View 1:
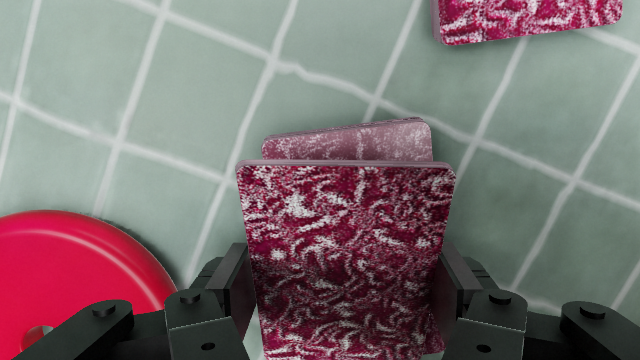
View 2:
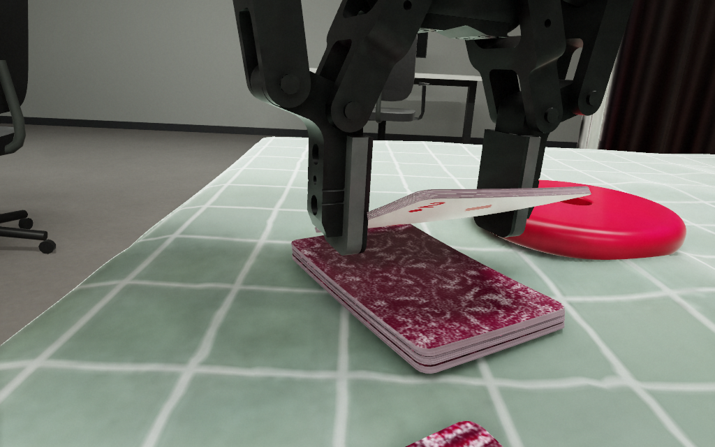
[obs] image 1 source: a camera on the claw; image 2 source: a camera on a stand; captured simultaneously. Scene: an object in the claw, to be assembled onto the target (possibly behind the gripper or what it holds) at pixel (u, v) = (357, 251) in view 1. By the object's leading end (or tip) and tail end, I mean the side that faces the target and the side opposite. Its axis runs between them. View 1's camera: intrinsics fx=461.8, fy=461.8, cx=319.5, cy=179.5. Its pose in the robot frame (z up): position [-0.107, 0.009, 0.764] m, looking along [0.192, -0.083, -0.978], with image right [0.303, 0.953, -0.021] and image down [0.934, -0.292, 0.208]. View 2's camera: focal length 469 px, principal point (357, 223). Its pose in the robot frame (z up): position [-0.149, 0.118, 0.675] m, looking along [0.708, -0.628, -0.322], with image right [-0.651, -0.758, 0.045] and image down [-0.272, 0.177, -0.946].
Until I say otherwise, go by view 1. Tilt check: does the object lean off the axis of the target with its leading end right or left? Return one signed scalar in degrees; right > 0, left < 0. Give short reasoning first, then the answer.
Leading end at (342, 272)
10 mm back along its center line: (342, 297)
If it were straight, that would be at (343, 285)
The difference has a component of 2.2 px left
At about 3.33 px/mm, that's 2.2 / 3.33 = 0.7 mm
Its tail end leans asin(0.7 / 10) = 4° that way, so its leading end points right
Final answer: 4

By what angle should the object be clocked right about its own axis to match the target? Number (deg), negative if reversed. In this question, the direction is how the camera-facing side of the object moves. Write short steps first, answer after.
Across its leading end, its midline runs from (252, 271) to (433, 273)
Matched to the target, that would run from (253, 278) to (434, 265)
So it's rolled about 6° right
Final answer: -6

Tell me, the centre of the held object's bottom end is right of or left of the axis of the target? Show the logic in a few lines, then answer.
Leading end at (342, 272), target at (357, 251)
Gap along the axis ≈ 18.6 mm
Pushed straight on, it lands at (340, 251)
Its miss has a component of 16.8 px left
Scale that way ≈ 2.79 px/mm
Offset = 16.8 / 2.79 = 6.0 mm
Final answer: left

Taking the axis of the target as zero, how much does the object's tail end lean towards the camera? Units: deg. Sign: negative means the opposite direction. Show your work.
Leading end at (342, 272)
10 mm back along its center line: (342, 297)
If it were straight, that would be at (343, 285)
The difference has a component of 12.5 px away from the camera
At about 3.09 px/mm, that's 12.5 / 3.09 = 4.0 mm
Its tail end leans asin(4.0 / 10) = 24° that way, so its leading end points towards the camera
Final answer: -24
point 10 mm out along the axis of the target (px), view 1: (359, 261)
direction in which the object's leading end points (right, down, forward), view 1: [0.04, -0.59, 0.81]
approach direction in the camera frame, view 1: [0.02, -0.21, 0.98]
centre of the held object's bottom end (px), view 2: (430, 218)
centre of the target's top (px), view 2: (411, 270)
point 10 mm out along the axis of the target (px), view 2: (413, 243)
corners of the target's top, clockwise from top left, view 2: (287, 241), (405, 222), (572, 307), (422, 357)
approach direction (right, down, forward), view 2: [-0.05, 0.95, 0.32]
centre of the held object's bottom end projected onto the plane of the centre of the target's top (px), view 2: (426, 267)

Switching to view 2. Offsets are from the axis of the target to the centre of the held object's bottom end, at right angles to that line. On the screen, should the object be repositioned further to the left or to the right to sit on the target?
It should be repositioned further to the left.
